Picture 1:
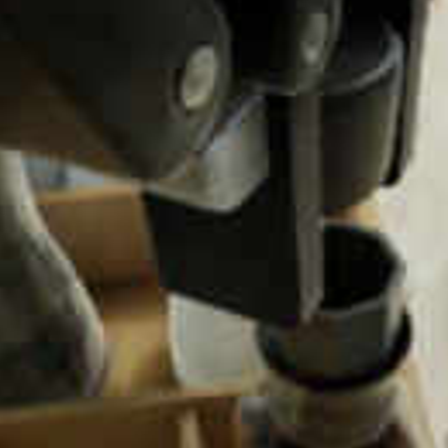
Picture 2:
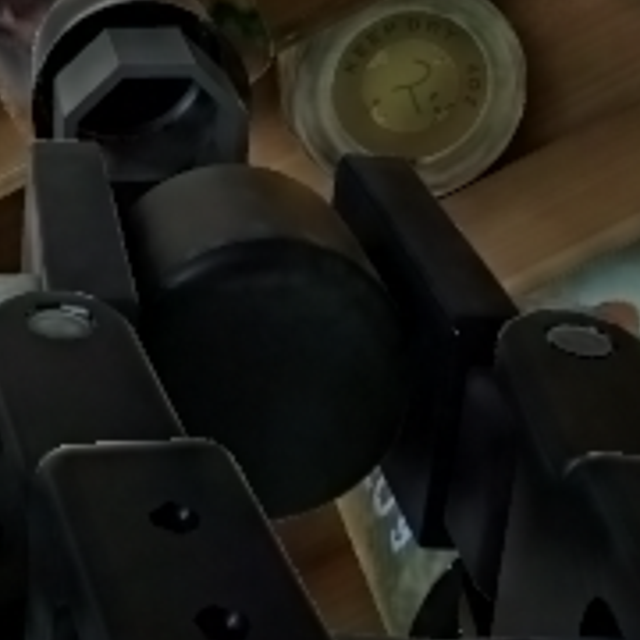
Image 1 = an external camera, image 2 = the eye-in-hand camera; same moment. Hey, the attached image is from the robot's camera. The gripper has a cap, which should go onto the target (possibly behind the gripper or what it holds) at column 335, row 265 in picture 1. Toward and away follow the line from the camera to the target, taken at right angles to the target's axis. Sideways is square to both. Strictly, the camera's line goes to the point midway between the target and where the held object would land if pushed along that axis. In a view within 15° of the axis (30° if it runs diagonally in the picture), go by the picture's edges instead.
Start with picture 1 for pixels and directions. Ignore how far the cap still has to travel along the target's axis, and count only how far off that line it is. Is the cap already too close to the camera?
Yes
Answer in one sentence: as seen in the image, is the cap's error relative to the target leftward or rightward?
Its error is leftward.
